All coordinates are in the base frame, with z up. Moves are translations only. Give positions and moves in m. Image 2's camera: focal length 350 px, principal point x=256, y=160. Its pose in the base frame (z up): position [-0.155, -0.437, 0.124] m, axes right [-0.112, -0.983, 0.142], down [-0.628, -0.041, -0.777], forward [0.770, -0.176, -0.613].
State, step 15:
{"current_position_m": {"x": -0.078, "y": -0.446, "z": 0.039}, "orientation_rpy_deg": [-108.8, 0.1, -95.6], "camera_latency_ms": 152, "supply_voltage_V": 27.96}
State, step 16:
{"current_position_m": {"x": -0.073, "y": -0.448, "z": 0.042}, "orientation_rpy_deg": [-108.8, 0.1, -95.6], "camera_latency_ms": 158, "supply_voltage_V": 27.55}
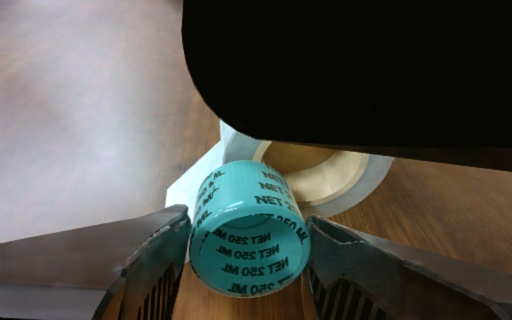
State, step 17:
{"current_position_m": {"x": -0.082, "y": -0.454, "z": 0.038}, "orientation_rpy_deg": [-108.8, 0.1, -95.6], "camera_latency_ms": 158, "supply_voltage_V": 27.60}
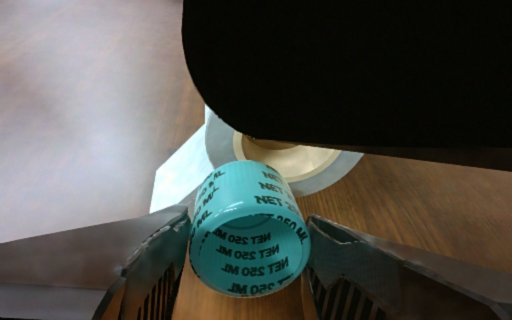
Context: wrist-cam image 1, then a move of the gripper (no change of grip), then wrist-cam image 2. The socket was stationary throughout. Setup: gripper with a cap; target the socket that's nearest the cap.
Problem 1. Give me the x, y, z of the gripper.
{"x": -0.082, "y": -0.454, "z": 0.038}
